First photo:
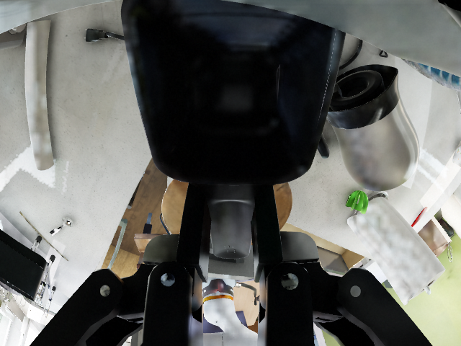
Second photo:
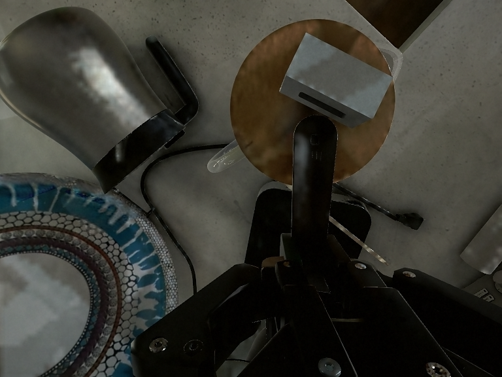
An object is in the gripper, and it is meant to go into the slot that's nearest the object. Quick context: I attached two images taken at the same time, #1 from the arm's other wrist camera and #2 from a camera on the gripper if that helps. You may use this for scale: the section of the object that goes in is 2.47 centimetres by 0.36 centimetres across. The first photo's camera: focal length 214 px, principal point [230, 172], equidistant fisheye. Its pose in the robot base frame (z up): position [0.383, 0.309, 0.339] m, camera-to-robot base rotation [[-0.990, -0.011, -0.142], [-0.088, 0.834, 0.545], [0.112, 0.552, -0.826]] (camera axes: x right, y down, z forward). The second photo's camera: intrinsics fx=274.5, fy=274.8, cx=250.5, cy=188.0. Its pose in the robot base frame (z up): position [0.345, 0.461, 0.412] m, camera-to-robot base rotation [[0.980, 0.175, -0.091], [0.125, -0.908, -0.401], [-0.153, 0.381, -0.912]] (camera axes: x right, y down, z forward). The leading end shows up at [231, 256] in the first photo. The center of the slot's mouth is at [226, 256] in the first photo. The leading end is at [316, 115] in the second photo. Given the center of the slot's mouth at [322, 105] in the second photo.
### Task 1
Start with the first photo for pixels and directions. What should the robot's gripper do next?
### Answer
Swing the object's tail end 13 degrees down in the image and 19 degrees away from the camera, pivoting on its leading end. Then push it straight in.
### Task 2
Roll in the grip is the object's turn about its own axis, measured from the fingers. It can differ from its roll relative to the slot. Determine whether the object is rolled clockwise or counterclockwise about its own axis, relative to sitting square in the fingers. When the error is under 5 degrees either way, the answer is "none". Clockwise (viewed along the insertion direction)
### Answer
none
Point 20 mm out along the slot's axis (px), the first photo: [238, 251]
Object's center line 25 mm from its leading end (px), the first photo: [231, 247]
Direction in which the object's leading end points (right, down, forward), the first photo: [-0.01, 0.59, 0.81]
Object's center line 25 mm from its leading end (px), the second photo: [313, 160]
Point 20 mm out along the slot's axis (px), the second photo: [306, 137]
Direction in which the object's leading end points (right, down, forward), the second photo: [0.06, -1.00, -0.05]
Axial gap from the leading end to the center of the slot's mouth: 6.9 mm
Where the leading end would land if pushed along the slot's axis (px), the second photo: [322, 104]
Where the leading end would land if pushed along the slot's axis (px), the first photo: [227, 258]
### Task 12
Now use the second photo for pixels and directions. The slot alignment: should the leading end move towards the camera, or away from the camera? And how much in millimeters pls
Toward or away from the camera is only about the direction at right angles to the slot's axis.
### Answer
1.5 mm away
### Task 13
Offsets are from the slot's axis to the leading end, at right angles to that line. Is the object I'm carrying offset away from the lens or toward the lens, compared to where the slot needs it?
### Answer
It's offset toward the lens.
